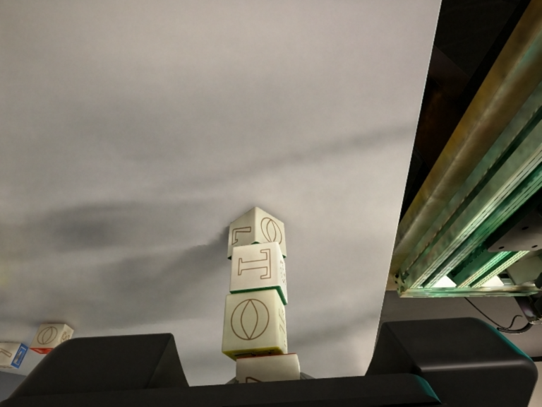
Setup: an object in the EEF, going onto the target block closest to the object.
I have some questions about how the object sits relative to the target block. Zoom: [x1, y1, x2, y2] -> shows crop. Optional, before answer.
[190, 247, 350, 407]
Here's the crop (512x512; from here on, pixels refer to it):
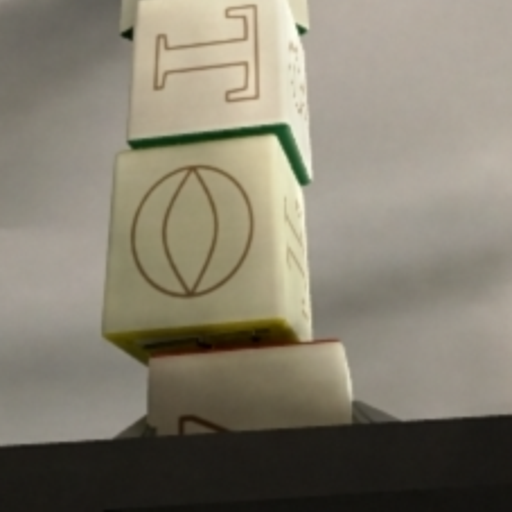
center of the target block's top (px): [213, 350]
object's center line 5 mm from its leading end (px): [257, 399]
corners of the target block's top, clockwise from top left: [97, 338], [285, 321], [315, 361], [152, 375]
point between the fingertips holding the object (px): [247, 433]
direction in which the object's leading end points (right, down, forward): [-0.06, -0.76, 0.65]
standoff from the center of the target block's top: 2 mm
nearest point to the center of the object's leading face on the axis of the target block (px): [213, 366]
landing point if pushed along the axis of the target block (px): [255, 349]

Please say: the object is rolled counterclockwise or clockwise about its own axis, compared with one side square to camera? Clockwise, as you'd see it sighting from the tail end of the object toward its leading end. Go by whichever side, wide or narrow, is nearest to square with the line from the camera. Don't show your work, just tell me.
counterclockwise

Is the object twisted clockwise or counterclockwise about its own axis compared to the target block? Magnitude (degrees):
clockwise, 5 degrees

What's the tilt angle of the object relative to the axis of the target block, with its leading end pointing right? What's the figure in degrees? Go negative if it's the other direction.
-1

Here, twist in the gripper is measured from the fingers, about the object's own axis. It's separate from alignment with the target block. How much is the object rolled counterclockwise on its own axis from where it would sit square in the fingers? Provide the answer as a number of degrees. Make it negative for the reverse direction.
+8

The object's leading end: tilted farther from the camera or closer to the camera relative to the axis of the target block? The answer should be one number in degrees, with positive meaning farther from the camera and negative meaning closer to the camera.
0
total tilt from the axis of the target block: 1 degree
